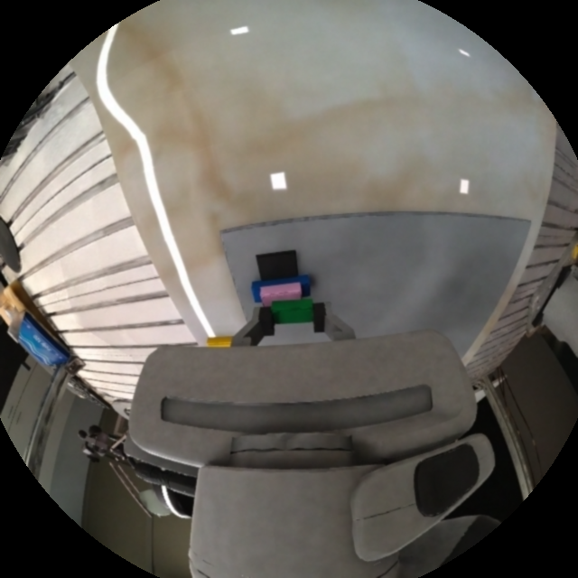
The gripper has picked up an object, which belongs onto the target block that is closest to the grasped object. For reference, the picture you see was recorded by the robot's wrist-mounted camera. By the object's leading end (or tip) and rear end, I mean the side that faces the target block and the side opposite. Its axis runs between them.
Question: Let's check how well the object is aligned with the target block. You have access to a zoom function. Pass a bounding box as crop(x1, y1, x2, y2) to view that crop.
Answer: crop(230, 260, 330, 360)
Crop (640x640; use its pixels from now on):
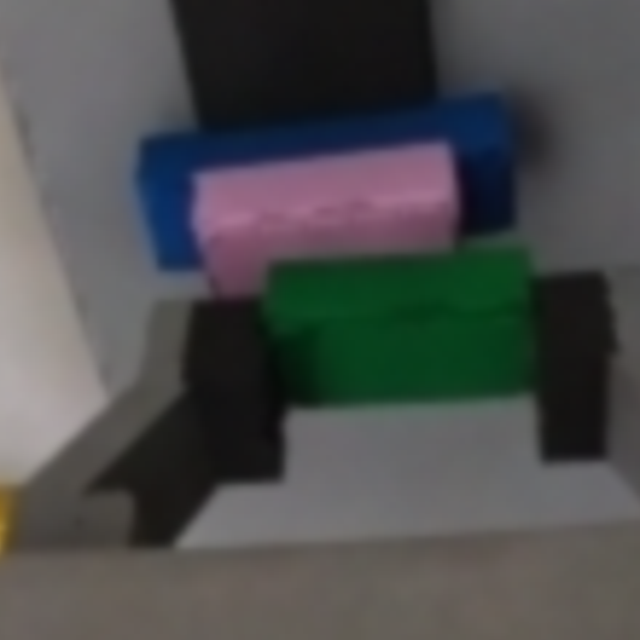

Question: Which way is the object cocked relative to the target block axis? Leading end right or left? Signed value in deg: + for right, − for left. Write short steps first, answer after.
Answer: Leading end at (402, 301)
10 mm back along its center line: (403, 357)
If it were straight, that would be at (408, 358)
The difference has a component of 5.4 px left
At about 8.38 px/mm, that's 5.4 / 8.38 = 0.6 mm
Its rear end leans asin(0.6 / 10) = 3° that way, so its leading end points right
So: 3

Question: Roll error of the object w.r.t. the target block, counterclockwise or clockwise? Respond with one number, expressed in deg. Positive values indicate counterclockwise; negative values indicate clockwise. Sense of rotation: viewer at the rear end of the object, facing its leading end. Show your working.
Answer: Across its leading end, its midline runs from (275, 308) to (530, 294)
Matched to the target block, that would run from (275, 311) to (530, 291)
So it's rolled about 2° clockwise
So: -2

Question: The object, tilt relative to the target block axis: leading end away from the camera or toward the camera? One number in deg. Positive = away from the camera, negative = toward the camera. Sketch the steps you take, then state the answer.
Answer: If it were straight, the object would be seen about 43° from end-on
It's seen about 42° from end-on
Its rear end leans 43 - 42 = 1° toward the camera, so its leading end points away from the camera
So: 1

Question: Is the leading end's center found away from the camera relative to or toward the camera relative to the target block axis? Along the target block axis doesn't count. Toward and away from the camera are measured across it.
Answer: away

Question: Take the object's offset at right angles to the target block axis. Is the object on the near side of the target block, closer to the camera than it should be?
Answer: No

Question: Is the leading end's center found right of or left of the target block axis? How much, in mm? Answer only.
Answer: right, 8.1 mm

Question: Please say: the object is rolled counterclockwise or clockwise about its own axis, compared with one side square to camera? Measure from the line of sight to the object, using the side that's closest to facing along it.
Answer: counterclockwise

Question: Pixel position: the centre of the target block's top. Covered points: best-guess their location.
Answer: (333, 264)

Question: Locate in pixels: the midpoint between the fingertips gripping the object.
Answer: (403, 316)

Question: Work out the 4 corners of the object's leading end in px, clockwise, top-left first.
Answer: (267, 260), (530, 246), (530, 340), (282, 353)

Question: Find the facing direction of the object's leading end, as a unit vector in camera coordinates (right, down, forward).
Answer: [0.00, -0.61, 0.80]

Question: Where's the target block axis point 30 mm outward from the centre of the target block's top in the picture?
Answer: (345, 447)

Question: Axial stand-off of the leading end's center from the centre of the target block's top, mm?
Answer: 1.4 mm

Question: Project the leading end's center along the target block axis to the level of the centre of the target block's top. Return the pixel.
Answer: (401, 294)
